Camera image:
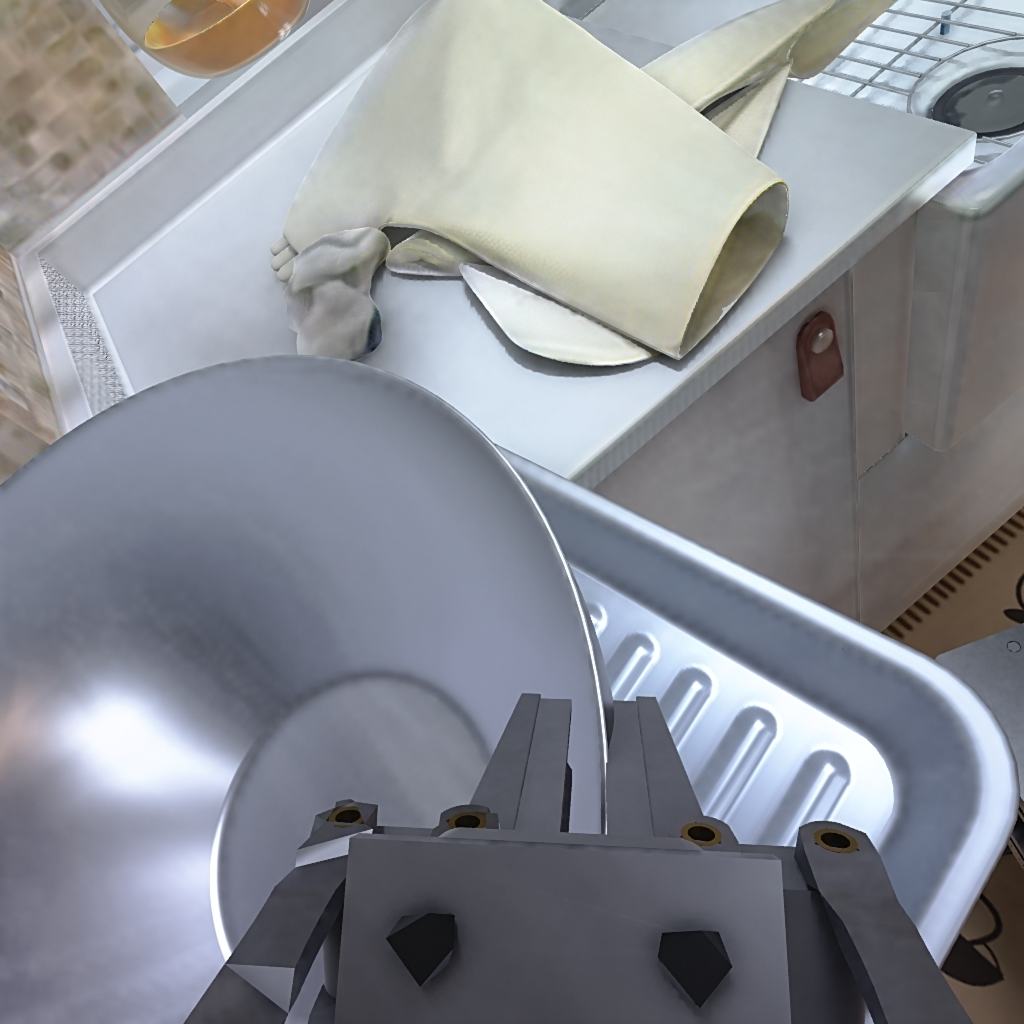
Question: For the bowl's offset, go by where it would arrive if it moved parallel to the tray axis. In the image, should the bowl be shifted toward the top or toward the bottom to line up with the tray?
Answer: Toward the top
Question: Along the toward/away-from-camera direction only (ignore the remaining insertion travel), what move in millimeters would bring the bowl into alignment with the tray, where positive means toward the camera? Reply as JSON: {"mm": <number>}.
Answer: {"mm": 20.3}
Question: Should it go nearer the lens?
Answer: Yes
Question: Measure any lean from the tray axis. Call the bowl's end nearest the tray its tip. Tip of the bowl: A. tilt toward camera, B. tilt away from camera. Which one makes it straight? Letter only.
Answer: A
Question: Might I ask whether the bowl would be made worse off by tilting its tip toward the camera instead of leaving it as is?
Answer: No
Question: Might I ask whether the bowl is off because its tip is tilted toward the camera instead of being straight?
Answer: No
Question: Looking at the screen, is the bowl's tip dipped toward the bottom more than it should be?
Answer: No
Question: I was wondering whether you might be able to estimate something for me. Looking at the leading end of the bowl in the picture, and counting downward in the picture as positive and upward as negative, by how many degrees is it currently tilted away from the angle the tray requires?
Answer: -2.8°
